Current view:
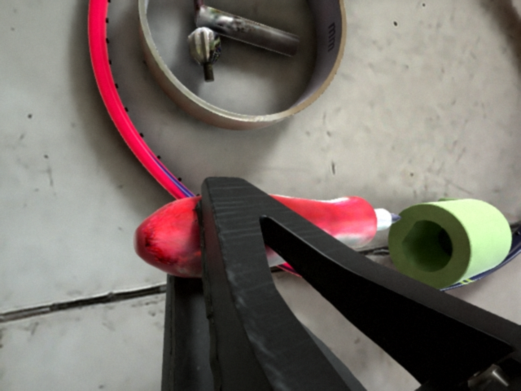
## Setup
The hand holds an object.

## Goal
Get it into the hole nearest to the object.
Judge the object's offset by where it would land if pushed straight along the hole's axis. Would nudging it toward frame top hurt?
Yes
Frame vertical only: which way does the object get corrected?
Toward the bottom
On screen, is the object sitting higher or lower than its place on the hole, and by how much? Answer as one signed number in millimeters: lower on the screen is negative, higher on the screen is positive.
+13 mm
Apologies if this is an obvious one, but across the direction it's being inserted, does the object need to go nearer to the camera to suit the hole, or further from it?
nearer
